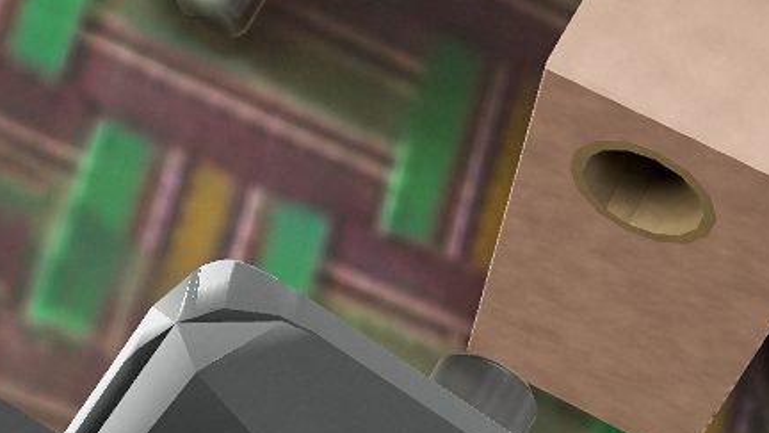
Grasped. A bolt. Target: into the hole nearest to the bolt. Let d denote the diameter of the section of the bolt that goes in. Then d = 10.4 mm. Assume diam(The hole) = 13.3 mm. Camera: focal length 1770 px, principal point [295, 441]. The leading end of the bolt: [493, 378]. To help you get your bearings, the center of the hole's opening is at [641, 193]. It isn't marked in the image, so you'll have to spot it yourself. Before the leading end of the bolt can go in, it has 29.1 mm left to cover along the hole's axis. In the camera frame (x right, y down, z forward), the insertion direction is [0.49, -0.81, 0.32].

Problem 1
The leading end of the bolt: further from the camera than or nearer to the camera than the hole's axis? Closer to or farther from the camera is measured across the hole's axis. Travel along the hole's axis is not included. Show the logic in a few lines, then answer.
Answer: Leading end at [493, 378], hole at [641, 193]
Gap along the axis ≈ 29.1 mm
Pushed straight in, it lands at [627, 140]
Its miss has a component of 40.1 px nearer to the camera
Scale that way ≈ 5.44 px/mm
Offset = 40.1 / 5.44 = 7.4 mm
=> Nearer
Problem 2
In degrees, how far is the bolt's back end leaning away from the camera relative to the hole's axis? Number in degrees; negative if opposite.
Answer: 1
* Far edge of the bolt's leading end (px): [483, 397]
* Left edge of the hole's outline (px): [584, 162]
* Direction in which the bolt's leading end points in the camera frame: [0.49, -0.81, 0.32]
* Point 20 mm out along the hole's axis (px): [555, 349]
